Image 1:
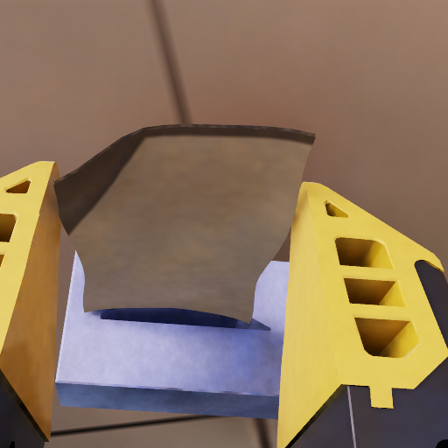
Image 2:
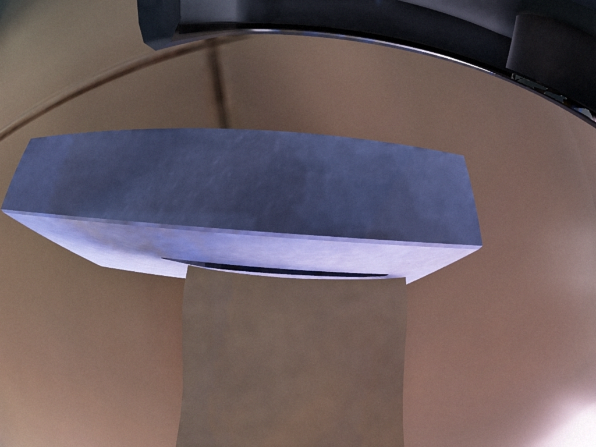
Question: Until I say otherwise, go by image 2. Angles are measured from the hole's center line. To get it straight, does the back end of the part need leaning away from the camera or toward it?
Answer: Away from the camera
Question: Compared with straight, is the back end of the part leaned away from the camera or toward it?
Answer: Toward the camera
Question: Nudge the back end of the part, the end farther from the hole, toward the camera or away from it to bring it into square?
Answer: Away from it
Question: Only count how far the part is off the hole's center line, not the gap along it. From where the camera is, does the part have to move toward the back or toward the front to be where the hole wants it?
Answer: front
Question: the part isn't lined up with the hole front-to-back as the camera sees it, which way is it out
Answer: back, away from the camera
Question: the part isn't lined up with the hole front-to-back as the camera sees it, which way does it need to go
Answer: forward, toward the camera
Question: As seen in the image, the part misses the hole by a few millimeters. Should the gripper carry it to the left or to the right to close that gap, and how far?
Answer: To the left, 6.5 mm
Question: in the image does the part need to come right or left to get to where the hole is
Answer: left
